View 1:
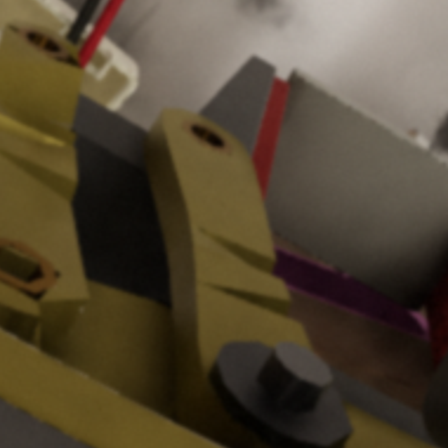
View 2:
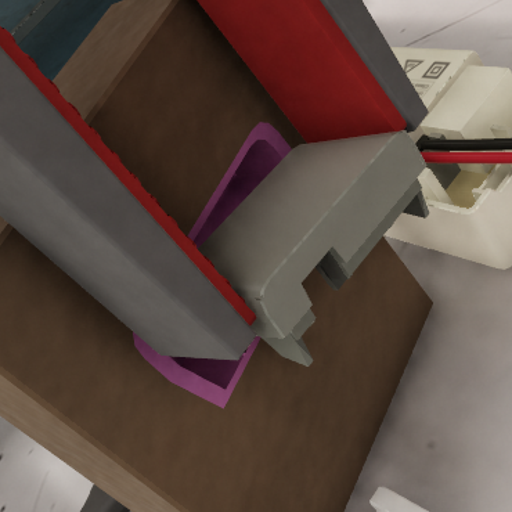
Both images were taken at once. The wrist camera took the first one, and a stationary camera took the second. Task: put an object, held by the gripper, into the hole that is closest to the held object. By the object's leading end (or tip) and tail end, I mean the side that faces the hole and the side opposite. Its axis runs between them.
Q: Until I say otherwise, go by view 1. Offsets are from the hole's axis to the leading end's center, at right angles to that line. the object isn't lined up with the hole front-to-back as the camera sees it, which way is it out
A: forward, toward the camera
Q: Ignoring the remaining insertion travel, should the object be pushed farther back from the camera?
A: Yes.
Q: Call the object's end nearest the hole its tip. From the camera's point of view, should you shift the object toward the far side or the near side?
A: The far side
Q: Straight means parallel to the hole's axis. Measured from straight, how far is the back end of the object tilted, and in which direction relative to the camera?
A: 3°, toward the camera
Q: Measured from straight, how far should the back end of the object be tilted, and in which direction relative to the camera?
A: 3°, away from the camera
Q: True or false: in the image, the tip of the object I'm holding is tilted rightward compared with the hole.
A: False
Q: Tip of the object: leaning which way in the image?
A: Left
